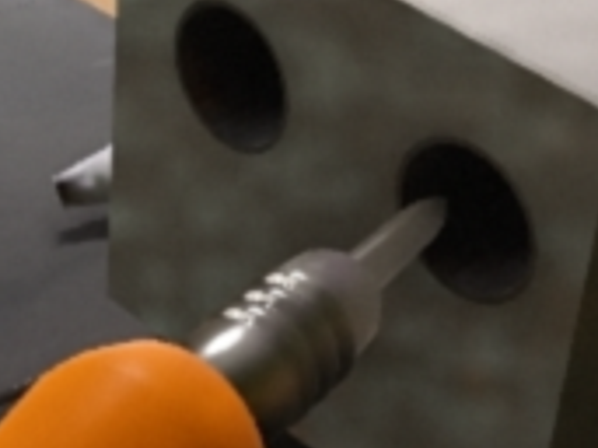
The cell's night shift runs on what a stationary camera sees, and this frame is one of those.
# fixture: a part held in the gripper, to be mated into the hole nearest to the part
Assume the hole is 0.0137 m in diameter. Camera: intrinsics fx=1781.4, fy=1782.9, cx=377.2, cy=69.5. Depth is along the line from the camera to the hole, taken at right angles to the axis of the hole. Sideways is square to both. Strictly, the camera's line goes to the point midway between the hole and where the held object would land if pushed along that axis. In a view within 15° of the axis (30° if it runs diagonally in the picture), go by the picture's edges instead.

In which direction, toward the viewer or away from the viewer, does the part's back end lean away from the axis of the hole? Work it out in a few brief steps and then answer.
Leading end at (443, 202)
30 mm back along its center line: (233, 386)
If it were straight, that would be at (168, 365)
The difference has a component of 37.6 px toward the viewer
At about 7.79 px/mm, that's 37.6 / 7.79 = 4.8 mm
Its back end leans asin(4.8 / 30) = 9° that way, so its leading end points away from the viewer
Final answer: toward
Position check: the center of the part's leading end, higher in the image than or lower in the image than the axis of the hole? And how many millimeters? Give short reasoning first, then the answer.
Leading end at (443, 202), hole at (464, 220)
Gap along the axis ≈ 1.6 mm
Pushed straight in, it lands at (456, 194)
Its miss has a component of 26.3 px toward the top of the picture
Scale that way ≈ 12.23 px/mm
Offset = 26.3 / 12.23 = 2.2 mm
Final answer: 2.2 mm higher
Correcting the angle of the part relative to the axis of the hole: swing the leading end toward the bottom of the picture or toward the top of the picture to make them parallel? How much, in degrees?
7° down
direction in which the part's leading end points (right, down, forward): [0.51, -0.36, 0.78]
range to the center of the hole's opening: 14.7 cm
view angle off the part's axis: 40°
